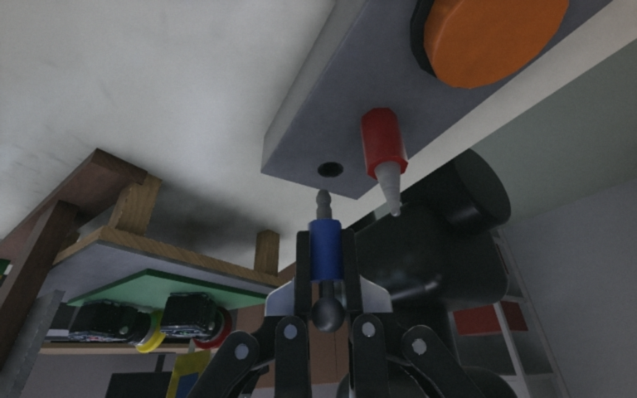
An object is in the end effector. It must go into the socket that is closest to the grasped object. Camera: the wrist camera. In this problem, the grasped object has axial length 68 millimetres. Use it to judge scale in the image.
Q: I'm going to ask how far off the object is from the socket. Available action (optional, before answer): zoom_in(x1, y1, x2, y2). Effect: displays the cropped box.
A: zoom_in(240, 150, 370, 280)
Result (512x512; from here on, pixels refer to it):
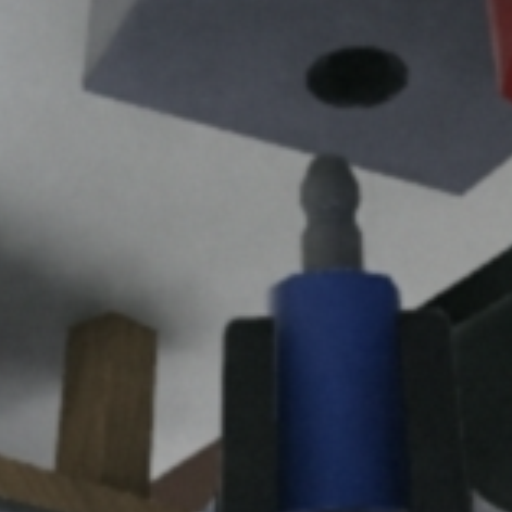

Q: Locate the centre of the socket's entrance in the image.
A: (357, 78)

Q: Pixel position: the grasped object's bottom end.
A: (328, 160)

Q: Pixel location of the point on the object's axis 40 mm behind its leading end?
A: (340, 464)

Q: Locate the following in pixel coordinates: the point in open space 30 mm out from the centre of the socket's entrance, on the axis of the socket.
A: (368, 259)

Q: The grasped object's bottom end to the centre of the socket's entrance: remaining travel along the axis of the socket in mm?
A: 18.0 mm

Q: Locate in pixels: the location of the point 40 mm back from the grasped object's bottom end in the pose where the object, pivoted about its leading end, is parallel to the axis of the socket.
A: (341, 453)

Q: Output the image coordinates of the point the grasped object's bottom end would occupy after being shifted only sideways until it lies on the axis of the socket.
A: (363, 183)

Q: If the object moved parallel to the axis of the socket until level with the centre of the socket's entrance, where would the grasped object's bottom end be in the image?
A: (324, 54)

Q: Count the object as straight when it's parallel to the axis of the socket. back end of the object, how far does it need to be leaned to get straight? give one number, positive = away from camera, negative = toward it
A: -8°

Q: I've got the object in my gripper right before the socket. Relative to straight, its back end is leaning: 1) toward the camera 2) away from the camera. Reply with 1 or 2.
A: 2

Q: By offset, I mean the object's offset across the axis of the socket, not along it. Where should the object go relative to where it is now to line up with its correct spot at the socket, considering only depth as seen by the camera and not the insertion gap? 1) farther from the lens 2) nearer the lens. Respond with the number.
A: 1

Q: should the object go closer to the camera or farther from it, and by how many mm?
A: farther from the camera, 6.2 mm
